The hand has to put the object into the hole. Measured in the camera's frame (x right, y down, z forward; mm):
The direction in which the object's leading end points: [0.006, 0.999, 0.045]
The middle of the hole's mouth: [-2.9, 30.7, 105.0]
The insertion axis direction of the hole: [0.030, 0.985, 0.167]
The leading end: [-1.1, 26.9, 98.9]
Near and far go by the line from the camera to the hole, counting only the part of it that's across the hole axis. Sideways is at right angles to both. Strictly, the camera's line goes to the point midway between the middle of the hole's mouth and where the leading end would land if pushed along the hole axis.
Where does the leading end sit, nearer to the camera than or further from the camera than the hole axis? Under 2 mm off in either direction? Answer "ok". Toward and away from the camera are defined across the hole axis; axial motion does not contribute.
Nearer

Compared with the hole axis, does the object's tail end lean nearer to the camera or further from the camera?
Further

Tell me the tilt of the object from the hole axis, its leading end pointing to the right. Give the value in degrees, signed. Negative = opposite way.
-2

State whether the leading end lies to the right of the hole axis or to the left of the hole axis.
Right
